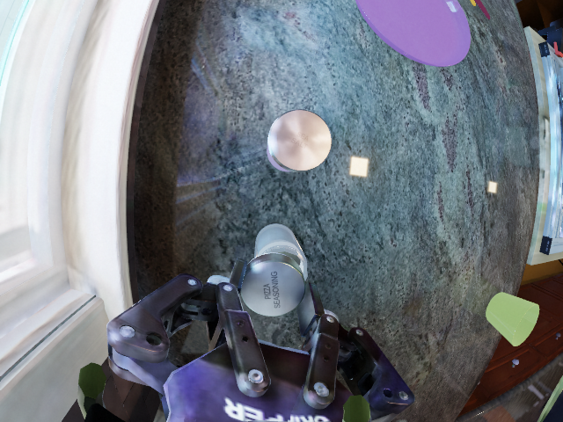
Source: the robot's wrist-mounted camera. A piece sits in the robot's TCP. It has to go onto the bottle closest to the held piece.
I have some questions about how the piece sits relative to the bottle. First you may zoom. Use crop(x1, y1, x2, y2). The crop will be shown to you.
crop(210, 230, 330, 350)
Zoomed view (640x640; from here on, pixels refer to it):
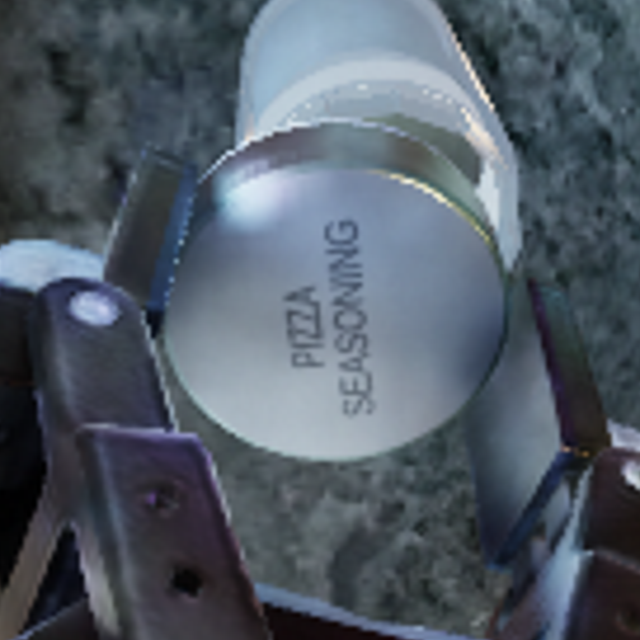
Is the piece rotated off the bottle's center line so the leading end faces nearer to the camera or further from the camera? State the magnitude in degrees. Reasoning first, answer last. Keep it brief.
Leading end at (332, 271)
10 mm back along its center line: (336, 307)
If it were straight, that would be at (335, 303)
The difference has a component of 4.3 px further from the camera
At about 6.97 px/mm, that's 4.3 / 6.97 = 0.6 mm
Its back end leans asin(0.6 / 10) = 3° that way, so its leading end points nearer to the camera
Final answer: 3 deg nearer
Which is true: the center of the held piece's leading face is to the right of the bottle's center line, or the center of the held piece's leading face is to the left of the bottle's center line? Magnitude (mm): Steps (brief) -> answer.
Leading end at (332, 271), bottle at (384, 235)
Gap along the axis ≈ 5.9 mm
Pushed straight on, it lands at (330, 254)
Its miss has a component of 56.8 px to the left
Scale that way ≈ 7.23 px/mm
Offset = 56.8 / 7.23 = 7.9 mm
Final answer: 7.9 mm left
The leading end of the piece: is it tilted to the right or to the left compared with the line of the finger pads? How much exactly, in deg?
1 deg left
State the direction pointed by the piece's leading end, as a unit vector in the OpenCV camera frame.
[-0.08, -0.21, 0.97]
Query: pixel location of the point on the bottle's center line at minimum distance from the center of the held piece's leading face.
(388, 252)
